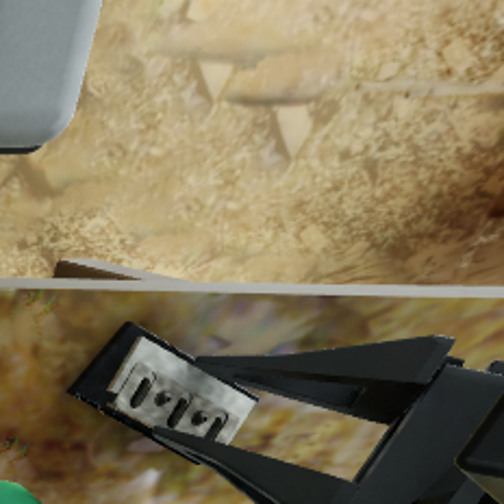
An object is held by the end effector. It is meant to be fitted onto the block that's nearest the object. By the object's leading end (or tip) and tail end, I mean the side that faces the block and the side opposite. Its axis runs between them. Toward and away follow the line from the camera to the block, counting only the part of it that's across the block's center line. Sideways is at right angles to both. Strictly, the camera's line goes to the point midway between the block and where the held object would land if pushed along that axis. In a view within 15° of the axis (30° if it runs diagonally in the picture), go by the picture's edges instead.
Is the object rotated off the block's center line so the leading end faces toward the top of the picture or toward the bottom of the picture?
down

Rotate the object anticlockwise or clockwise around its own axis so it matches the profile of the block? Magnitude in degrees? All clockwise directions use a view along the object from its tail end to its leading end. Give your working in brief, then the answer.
Across its leading end, its midline runs from (157, 432) to (196, 369)
Matched to the block, that would run from (157, 431) to (196, 369)
So it's rolled about 1° anticlockwise
So: clockwise, 1°

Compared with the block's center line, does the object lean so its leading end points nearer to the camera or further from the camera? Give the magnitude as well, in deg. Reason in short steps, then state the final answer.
Leading end at (176, 401)
10 mm back along its center line: (195, 403)
If it were straight, that would be at (190, 407)
The difference has a component of 1.6 px further from the camera
At about 1.77 px/mm, that's 1.6 / 1.77 = 0.9 mm
Its tail end leans asin(0.9 / 10) = 5° that way, so its leading end points nearer to the camera
So: nearer, 5°

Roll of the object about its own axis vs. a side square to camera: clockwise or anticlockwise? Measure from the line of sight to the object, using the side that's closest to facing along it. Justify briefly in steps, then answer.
Across its leading end, its midline runs from (157, 432) to (196, 369)
Square to the camera, that would run from (165, 434) to (188, 366)
So it's rolled about 16° clockwise
So: clockwise

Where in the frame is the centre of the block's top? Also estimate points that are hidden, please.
(165, 396)

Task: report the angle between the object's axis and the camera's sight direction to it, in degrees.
48°

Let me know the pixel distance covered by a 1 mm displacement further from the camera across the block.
1.7

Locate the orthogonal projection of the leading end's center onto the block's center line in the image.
(176, 402)

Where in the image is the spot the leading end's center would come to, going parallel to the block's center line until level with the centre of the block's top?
(166, 395)
